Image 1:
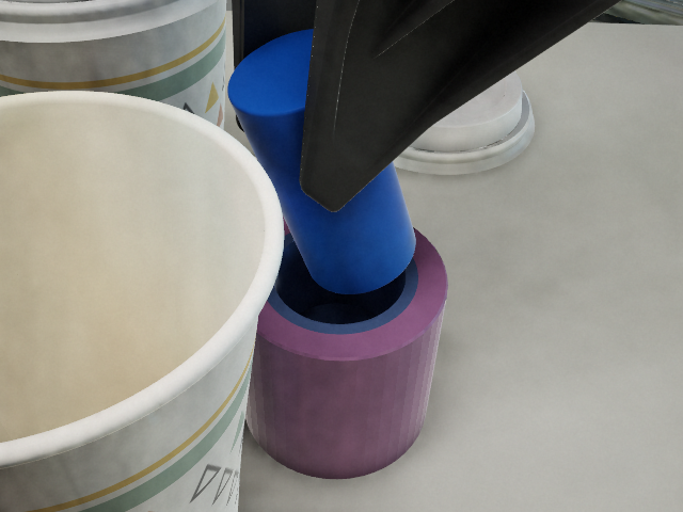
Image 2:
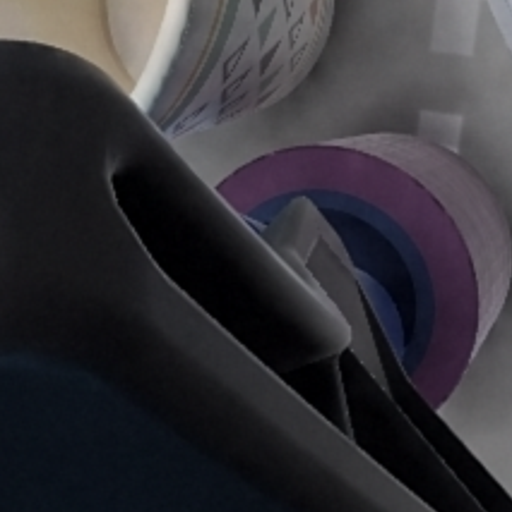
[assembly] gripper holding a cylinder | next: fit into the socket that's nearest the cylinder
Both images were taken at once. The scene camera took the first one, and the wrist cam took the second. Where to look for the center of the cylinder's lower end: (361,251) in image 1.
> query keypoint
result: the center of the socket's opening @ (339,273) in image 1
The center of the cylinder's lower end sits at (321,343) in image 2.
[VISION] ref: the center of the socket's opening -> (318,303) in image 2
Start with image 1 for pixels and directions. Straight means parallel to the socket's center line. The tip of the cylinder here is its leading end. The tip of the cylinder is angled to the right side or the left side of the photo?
It is angled to the right side.

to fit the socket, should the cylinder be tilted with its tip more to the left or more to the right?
left
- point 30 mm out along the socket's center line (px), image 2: (261,341)
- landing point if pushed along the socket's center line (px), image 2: (330,336)
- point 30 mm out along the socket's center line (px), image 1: (342,185)
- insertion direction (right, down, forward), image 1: [-0.03, 0.72, 0.69]
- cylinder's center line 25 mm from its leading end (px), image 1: (336,183)

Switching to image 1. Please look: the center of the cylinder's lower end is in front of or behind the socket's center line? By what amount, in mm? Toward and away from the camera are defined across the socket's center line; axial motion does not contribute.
3.2 mm behind

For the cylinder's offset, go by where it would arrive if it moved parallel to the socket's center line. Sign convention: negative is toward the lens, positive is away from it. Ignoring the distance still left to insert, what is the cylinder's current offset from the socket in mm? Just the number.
3.2
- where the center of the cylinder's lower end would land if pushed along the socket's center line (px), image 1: (360,266)

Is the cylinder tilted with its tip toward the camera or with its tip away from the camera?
It's tilted 4.5° with its tip away from the camera.

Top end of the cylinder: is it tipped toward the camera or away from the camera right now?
toward

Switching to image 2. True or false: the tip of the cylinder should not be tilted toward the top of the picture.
False

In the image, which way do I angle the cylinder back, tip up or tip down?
Tip up
